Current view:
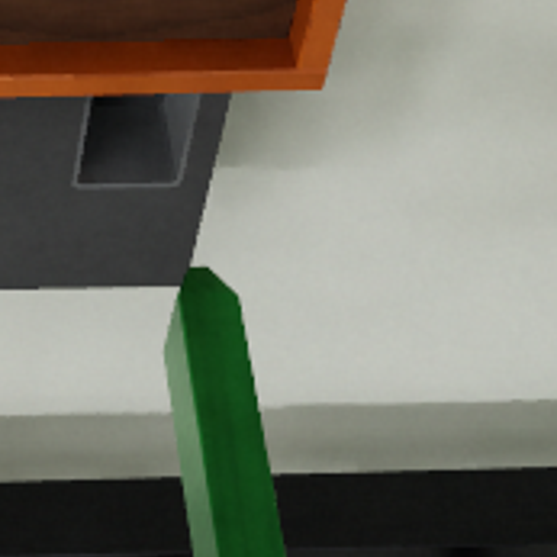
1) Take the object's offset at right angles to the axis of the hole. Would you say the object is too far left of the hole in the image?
No

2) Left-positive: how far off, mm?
-3.3 mm

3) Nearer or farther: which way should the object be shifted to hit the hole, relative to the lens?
Farther

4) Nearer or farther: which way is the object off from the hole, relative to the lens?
Nearer

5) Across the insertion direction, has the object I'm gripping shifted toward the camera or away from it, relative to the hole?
It has shifted toward the camera.
